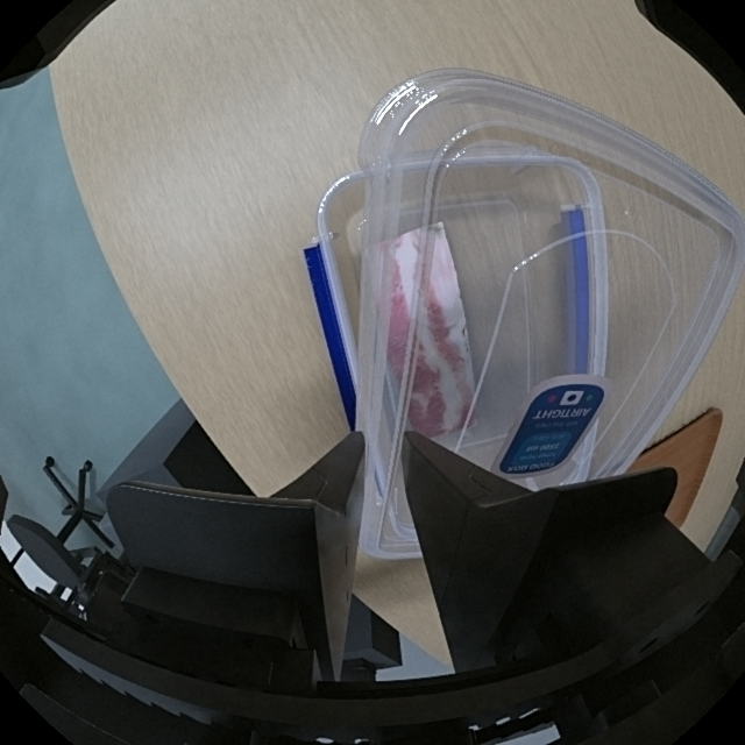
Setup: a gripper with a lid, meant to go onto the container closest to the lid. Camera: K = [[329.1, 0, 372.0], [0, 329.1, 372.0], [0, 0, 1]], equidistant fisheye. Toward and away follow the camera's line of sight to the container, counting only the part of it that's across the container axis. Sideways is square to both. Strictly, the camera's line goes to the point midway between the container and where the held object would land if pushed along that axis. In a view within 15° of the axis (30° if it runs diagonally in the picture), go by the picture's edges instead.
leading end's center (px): (535, 412)
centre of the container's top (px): (500, 383)
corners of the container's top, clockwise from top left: (307, 181), (596, 158), (583, 494), (397, 546)
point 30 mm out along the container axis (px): (528, 414)
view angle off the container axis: 34°
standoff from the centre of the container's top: 30 mm
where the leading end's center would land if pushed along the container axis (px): (505, 381)
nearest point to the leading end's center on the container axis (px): (529, 415)
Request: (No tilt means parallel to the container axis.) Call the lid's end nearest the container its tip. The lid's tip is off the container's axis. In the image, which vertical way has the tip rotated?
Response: Up
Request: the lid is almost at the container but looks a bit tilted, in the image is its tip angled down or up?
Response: its tip is angled up.
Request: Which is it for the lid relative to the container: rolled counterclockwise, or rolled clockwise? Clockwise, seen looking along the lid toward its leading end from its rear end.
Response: clockwise
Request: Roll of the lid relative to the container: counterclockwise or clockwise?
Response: clockwise
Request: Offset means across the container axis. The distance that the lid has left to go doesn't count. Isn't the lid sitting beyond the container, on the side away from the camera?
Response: Yes
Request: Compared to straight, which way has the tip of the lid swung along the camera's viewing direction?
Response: Toward the camera
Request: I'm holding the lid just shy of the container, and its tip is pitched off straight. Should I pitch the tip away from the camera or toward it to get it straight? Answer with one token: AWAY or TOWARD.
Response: AWAY
